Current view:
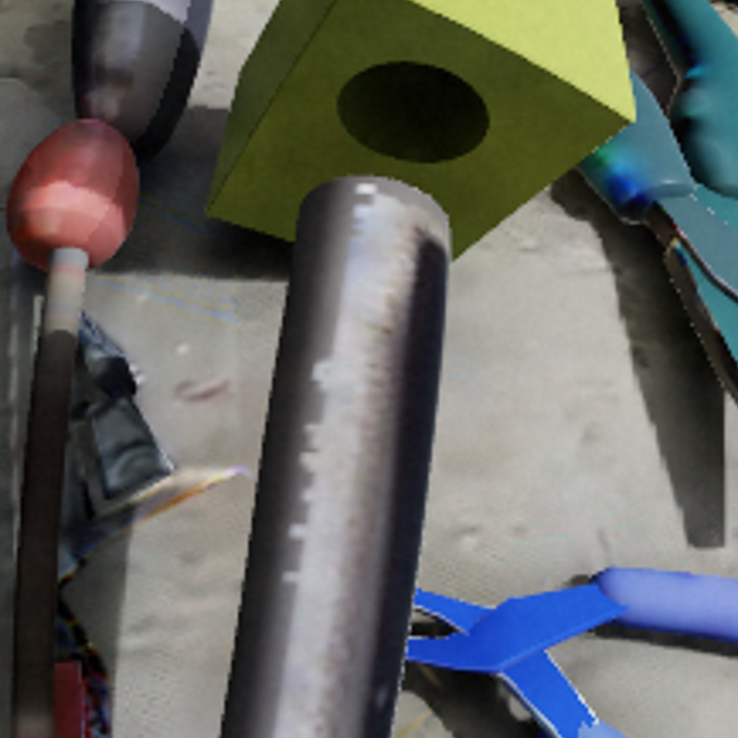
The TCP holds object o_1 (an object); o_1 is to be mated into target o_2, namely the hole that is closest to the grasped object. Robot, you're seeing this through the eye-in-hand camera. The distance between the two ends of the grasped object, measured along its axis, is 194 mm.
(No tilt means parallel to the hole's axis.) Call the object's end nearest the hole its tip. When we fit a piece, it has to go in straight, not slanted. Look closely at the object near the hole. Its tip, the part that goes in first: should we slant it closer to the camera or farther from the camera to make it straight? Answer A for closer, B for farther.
B
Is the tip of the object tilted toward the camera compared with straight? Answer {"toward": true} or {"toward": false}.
{"toward": true}
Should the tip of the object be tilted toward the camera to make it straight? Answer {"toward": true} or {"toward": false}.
{"toward": false}
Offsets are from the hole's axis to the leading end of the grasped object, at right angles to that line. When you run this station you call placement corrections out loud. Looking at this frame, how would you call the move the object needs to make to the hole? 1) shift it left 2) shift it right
2
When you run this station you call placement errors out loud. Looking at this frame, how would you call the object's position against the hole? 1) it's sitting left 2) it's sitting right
1
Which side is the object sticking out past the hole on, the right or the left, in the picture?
left
